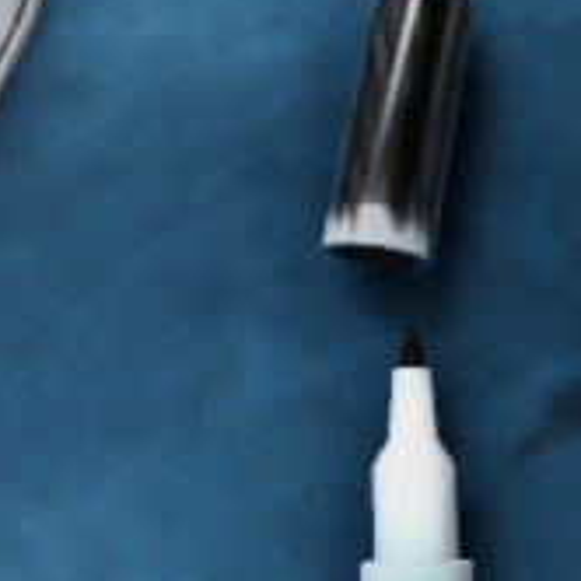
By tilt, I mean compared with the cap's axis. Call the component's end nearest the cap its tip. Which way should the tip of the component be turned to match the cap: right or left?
Right
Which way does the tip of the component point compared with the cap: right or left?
Left
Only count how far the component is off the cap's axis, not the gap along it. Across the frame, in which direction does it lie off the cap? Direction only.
right
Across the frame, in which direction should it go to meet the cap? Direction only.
left
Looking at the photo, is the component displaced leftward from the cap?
No
